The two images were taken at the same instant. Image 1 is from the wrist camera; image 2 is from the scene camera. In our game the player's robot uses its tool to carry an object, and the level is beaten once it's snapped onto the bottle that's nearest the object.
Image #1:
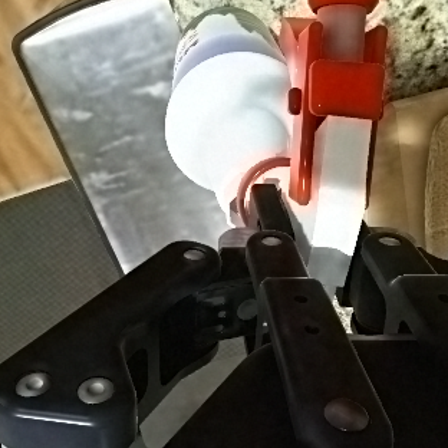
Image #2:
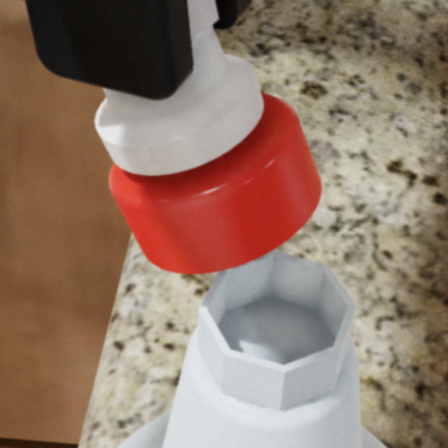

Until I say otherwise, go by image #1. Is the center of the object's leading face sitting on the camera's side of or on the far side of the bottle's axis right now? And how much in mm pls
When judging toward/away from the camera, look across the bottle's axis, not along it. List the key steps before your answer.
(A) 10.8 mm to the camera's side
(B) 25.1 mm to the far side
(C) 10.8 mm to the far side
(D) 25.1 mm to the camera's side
Image #1: leading end at (278,199), bottle at (256,210)
Image #2: leading end at (230,209), bottle at (278,307)
Let g be the gap along the axis, d the offset away from image #1's camera, and s the offset to the right in image #1
s ≈ 9.6 mm
In image #1 it looks -2.6 mm out along the axis: 0.54 g + 0.84 d - 0.03 s = -2.6
In image #2 it looks 16.0 mm out along the axis: 0.64 g - 0.06 d + 0.77 s = 16.0
Solving: g = 12.4 mm, d = -10.8 mm
Answer: A

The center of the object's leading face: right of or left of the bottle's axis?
Right

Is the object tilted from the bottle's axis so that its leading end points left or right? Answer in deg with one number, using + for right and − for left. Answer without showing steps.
-6

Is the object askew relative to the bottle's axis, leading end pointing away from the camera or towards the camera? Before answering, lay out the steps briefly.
Leading end at (278,199)
50 mm back along its center line: (305,218)
If it were straight, that would be at (302,283)
The difference has a component of 53.3 px towards the camera
At about 2.7 px/mm, that's 53.3 / 2.7 = 19.7 mm
Its back end leans asin(19.7 / 50) = 23° that way, so its leading end points away from the camera
Answer: Away
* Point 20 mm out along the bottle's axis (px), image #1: (262,237)
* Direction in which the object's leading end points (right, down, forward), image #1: [0.01, -0.06, 1.00]
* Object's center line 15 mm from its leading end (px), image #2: (199,138)
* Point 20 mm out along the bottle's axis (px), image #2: (286,229)
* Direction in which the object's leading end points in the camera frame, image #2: [0.24, 0.75, 0.61]
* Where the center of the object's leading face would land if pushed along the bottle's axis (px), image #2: (228,258)
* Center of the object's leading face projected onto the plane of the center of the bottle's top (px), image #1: (274,183)

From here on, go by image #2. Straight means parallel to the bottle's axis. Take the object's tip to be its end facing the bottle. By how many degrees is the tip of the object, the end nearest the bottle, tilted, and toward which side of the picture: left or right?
22° to the right

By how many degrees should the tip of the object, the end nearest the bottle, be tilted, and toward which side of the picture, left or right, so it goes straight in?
22° to the left
